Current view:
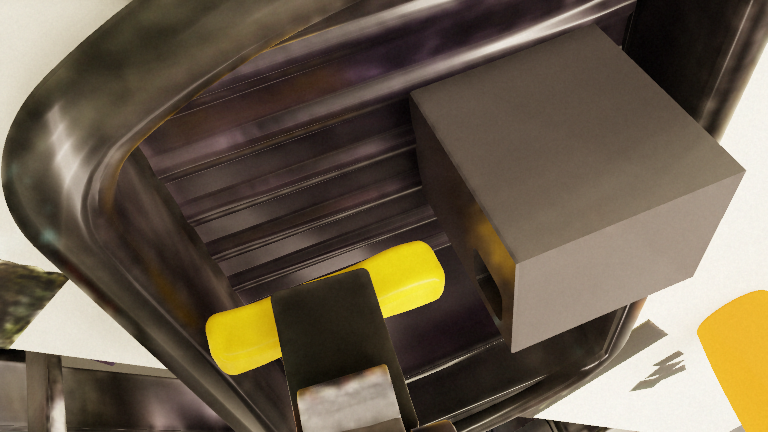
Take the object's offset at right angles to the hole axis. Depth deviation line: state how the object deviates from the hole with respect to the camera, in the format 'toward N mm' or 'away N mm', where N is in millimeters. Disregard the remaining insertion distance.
away 2.4 mm
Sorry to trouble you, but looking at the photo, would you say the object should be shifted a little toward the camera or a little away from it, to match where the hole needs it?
toward
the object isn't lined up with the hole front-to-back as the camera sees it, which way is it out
back, away from the camera
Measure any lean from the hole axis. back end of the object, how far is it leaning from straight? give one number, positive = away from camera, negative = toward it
-4°
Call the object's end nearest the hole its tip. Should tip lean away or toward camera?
toward
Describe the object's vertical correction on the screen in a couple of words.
Move it down
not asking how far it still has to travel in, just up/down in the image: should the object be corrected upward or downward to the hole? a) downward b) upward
a
